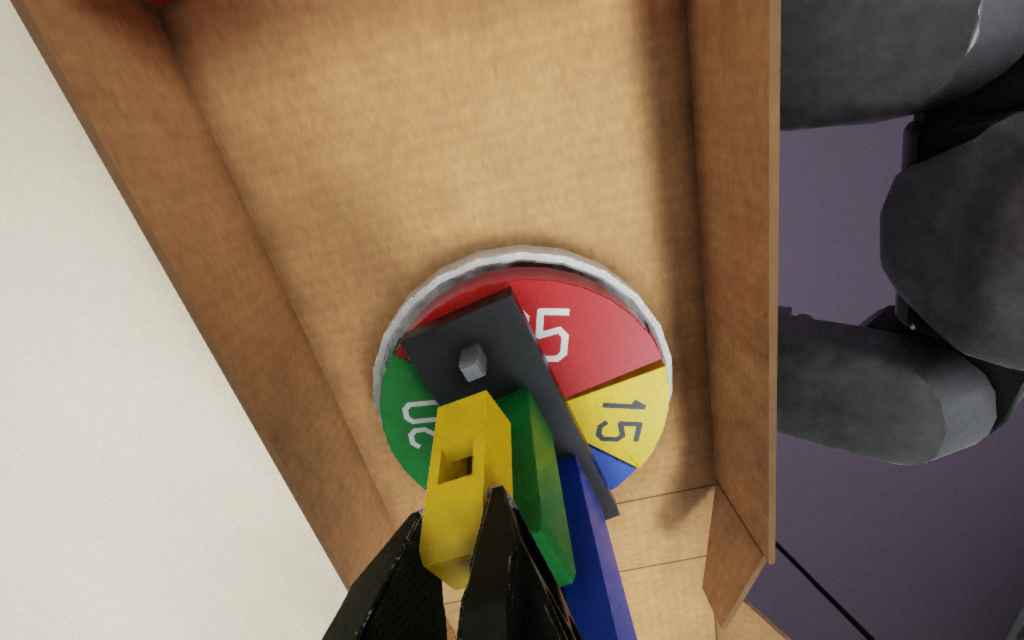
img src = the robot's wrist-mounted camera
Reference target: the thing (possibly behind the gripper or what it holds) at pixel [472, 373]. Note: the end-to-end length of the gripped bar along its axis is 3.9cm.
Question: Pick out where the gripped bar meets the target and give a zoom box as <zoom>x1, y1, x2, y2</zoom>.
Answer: <zoom>340, 290, 580, 530</zoom>
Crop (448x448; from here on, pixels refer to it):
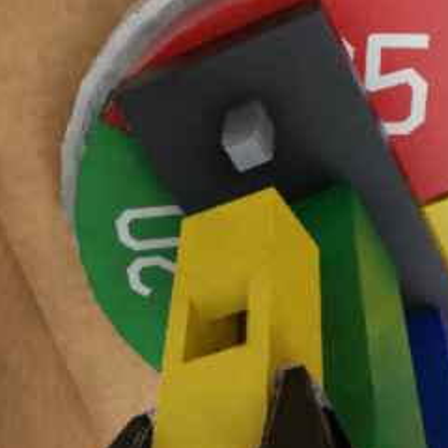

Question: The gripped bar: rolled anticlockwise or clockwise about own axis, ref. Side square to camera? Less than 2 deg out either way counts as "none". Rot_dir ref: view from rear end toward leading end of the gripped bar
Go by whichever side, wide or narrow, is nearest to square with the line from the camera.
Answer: Anticlockwise

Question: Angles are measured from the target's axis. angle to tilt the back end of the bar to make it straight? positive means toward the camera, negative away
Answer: +13°

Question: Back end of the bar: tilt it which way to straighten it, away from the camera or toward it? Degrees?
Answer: Toward the camera, 13°

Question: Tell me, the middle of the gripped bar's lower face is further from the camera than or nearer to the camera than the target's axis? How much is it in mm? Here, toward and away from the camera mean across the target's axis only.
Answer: Nearer, 1.8 mm

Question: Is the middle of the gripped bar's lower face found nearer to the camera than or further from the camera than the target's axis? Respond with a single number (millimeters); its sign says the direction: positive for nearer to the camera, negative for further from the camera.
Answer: 1.8

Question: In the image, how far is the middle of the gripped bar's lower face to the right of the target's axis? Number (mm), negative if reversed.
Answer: 1.7

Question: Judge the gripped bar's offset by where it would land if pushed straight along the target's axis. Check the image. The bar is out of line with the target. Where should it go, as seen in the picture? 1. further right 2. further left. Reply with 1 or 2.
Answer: 2

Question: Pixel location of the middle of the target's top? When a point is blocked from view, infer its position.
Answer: (246, 155)

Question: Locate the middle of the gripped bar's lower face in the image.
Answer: (251, 233)

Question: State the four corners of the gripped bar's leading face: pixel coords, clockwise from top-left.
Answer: (181, 218), (273, 184), (319, 247), (232, 277)

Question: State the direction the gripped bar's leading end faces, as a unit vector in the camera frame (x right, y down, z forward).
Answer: [-0.02, -0.61, 0.80]

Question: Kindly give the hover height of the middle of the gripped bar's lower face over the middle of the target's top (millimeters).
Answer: 23.6 mm

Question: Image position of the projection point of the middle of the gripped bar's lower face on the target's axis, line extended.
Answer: (238, 243)

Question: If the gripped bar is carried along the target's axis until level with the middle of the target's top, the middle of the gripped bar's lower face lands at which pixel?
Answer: (258, 146)

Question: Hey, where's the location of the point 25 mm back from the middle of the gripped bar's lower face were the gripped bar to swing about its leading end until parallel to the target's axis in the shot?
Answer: (241, 367)

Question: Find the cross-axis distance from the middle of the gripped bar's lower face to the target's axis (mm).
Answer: 2.5 mm
